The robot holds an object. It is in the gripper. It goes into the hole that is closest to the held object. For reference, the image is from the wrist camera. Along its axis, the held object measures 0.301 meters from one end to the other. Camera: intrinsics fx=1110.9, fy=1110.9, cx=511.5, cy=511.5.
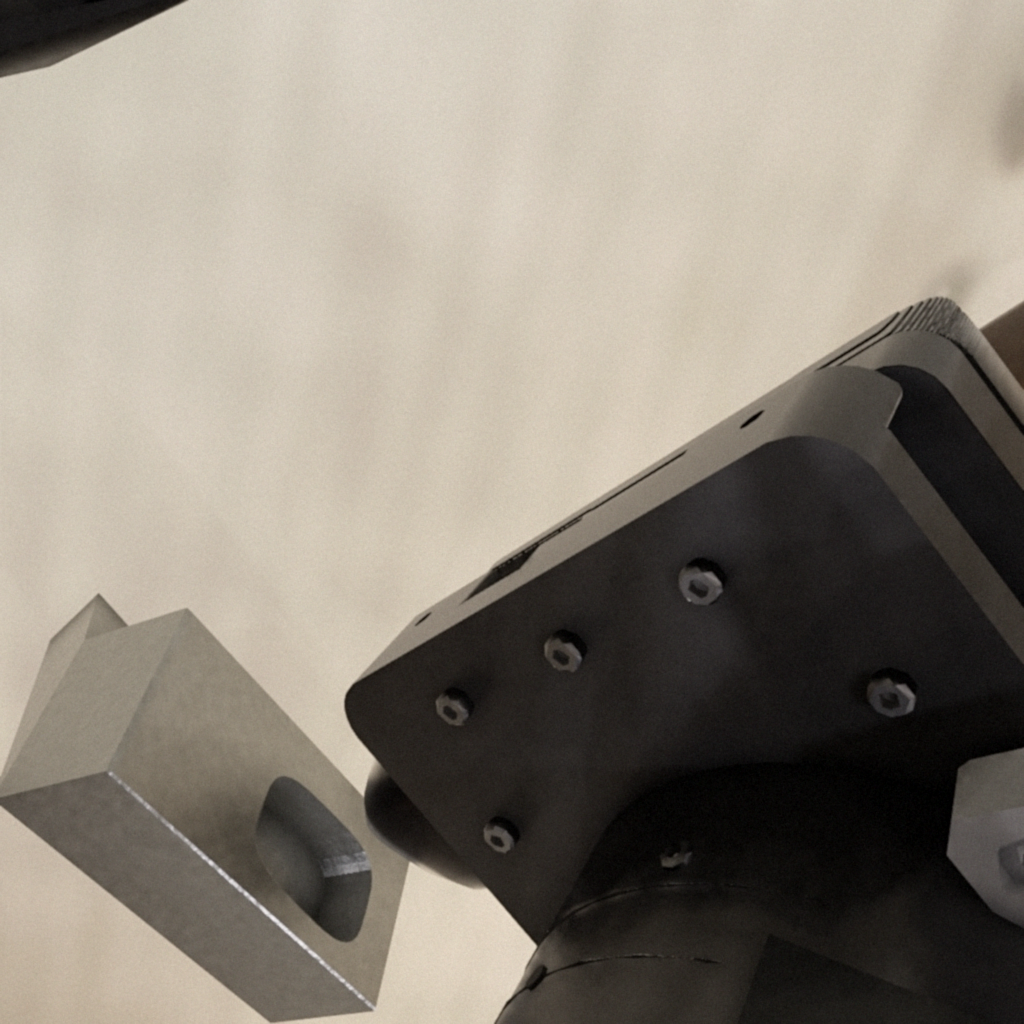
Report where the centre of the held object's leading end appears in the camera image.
(411, 831)
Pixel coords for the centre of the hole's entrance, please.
(317, 858)
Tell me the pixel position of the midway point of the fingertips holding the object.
(996, 497)
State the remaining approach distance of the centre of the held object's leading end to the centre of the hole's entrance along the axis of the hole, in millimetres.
13.7 mm
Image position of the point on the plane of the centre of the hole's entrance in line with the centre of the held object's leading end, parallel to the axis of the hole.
(362, 841)
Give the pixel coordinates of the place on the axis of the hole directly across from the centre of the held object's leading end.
(367, 849)
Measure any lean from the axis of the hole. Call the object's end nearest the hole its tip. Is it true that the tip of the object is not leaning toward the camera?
Yes
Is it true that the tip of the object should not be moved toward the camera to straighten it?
No
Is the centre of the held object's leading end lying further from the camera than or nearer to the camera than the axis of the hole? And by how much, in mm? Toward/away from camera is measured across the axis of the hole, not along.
Further, 18.4 mm
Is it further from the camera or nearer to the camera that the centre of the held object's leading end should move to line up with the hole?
Nearer
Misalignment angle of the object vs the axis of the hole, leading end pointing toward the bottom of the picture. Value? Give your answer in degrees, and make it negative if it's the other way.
12
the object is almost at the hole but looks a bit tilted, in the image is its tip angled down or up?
its tip is angled down.
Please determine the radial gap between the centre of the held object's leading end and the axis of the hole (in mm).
18.5 mm
